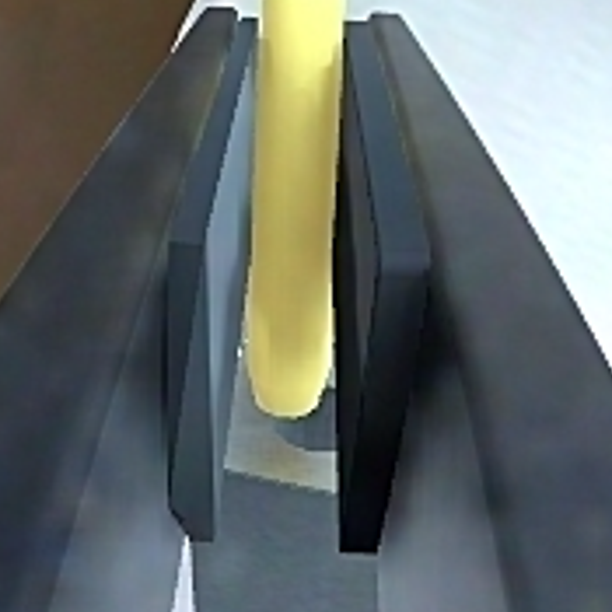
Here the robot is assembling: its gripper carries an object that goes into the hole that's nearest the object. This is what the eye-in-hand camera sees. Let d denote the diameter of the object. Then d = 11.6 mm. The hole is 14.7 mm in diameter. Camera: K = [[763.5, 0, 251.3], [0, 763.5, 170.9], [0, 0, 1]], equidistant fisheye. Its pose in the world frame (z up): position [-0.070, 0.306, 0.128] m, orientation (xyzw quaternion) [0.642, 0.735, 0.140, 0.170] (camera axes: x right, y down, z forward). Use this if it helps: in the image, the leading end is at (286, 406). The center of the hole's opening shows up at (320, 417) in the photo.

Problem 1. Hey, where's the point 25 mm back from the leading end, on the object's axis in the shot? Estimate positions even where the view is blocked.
(293, 257)

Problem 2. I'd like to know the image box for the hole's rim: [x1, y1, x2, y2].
[270, 385, 369, 451]

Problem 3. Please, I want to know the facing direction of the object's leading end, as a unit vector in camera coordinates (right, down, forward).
[-0.01, 0.92, 0.40]

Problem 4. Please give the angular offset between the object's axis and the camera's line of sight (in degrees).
49

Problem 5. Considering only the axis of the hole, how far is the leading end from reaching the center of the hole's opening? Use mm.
3.2 mm

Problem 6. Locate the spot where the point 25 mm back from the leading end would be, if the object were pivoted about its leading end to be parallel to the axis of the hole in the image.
(295, 260)

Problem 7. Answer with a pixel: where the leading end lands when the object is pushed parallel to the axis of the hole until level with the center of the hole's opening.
(285, 422)

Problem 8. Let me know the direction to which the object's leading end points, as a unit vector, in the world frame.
[0.99, 0.11, 0.03]

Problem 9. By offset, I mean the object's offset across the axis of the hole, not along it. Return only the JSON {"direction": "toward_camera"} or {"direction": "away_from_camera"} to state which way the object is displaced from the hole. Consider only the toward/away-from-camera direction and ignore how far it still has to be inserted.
{"direction": "toward_camera"}

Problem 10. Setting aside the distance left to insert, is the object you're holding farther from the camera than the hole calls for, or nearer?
Nearer

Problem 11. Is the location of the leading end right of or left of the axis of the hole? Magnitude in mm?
5.0 mm left

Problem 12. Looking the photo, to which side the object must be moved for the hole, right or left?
Right

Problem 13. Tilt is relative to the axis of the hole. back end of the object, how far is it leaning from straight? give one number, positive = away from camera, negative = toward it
+2°

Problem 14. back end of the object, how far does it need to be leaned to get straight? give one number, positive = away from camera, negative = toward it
-2°

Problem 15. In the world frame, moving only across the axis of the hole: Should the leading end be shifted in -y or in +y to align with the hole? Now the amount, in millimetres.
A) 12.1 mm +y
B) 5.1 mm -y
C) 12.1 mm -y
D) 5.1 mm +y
D

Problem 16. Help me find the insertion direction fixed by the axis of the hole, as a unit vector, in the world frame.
[1.00, 0.10, 0.00]

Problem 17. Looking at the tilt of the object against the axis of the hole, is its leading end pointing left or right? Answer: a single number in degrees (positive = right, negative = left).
1

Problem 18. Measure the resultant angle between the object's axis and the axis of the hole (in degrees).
2

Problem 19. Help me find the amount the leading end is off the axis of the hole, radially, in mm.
5.3
